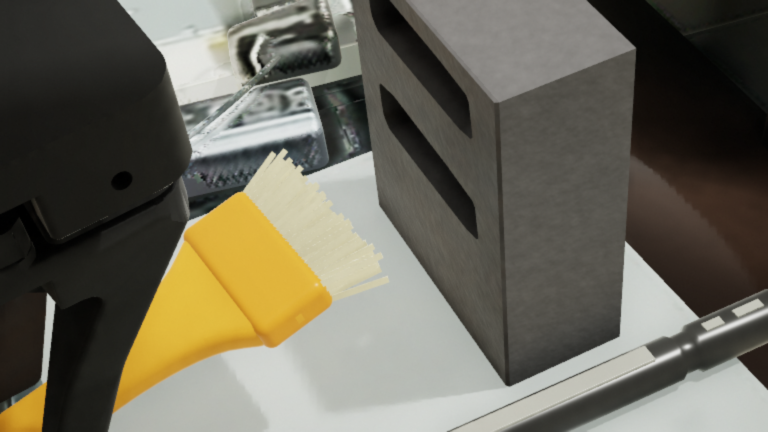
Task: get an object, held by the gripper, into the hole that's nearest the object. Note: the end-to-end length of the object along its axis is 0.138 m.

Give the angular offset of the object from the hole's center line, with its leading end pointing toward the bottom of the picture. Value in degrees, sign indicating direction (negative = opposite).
-14
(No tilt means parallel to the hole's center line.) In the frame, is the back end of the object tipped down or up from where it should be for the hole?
down
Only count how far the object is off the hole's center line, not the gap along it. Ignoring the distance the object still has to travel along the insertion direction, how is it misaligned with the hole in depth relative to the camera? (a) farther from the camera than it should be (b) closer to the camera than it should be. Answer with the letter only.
b
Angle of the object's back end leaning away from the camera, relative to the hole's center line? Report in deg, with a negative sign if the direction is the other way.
5
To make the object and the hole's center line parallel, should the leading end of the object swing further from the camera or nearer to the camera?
Further
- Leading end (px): [337, 207]
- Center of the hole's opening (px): [426, 158]
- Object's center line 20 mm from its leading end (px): [249, 271]
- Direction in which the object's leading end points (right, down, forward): [0.79, -0.59, 0.15]
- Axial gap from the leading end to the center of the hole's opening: 20.2 mm
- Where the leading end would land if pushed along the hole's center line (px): [433, 168]
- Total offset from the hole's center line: 2.8 mm
